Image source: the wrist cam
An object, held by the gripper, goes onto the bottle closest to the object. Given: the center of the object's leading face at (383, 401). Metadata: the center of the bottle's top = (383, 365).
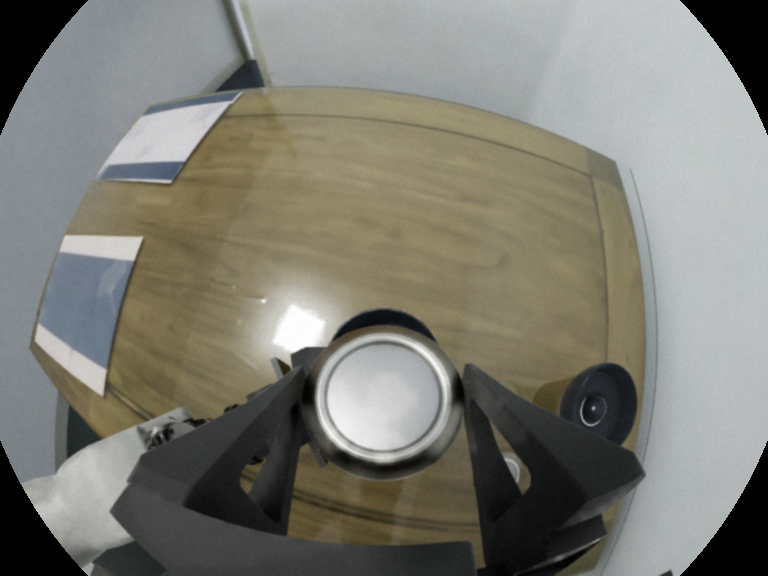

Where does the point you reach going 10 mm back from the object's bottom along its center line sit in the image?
(383, 396)
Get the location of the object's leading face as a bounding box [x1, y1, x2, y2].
[304, 331, 461, 481]
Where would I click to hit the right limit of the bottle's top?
(443, 364)
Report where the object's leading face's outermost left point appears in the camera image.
(304, 398)
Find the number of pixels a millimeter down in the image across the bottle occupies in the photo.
2.0
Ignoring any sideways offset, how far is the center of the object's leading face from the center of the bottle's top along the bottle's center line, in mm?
Can't tell exactly when looking along the axis: roughly 18 to 33 mm. A side view would settle it.
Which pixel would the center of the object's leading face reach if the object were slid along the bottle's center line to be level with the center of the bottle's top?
(384, 398)
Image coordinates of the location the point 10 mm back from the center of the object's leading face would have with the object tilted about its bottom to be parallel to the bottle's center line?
(382, 403)
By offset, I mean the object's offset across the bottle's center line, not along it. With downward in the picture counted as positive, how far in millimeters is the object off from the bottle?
+16 mm
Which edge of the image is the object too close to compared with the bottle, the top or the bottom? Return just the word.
bottom
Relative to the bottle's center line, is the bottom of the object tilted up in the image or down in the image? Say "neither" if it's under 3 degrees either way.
down
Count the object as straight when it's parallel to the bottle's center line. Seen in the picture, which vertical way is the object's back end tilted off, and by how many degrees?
Up, 17°
